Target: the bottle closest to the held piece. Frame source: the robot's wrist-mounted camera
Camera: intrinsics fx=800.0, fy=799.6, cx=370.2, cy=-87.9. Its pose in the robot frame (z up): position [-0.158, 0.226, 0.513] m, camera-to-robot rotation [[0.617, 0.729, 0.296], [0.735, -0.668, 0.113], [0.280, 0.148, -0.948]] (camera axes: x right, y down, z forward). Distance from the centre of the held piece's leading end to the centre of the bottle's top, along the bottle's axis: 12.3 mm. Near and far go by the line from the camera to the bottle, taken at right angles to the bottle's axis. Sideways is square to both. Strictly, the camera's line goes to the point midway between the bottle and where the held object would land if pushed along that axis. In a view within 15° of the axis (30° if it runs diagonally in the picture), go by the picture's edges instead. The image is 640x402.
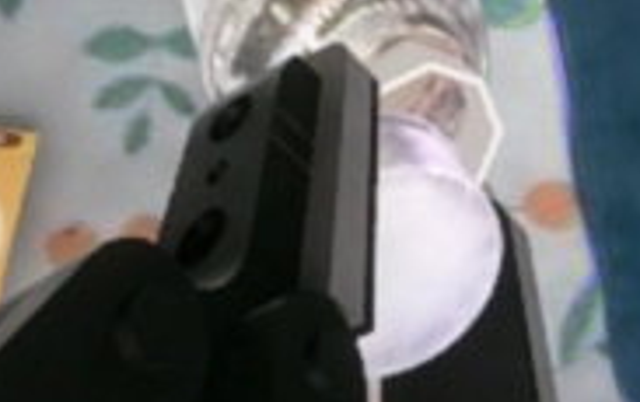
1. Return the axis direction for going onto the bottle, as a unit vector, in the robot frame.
[0.00, 0.00, -1.00]
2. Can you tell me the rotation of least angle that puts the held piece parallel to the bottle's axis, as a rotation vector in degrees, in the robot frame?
[-3, -6, 0]
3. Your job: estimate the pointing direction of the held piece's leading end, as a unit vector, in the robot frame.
[-0.10, 0.05, -0.99]
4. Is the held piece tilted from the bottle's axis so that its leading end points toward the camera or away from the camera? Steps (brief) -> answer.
If it were straight, the held piece would be seen about 33° from end-on
It's seen about 39° from end-on
Its back end leans 39 - 33 = 6° away from the camera, so its leading end points toward the camera
Final answer: toward
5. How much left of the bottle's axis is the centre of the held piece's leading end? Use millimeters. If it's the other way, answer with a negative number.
13.9
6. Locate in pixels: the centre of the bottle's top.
[427, 140]
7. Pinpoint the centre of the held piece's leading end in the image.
[360, 213]
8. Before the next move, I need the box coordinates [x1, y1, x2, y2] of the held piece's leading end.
[247, 108, 465, 311]
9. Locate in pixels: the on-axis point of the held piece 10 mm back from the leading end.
[384, 260]
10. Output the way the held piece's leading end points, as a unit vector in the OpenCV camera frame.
[-0.31, -0.26, 0.92]
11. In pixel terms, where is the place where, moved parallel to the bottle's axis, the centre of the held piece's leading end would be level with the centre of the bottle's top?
[339, 172]
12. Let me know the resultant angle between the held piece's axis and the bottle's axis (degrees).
7 degrees
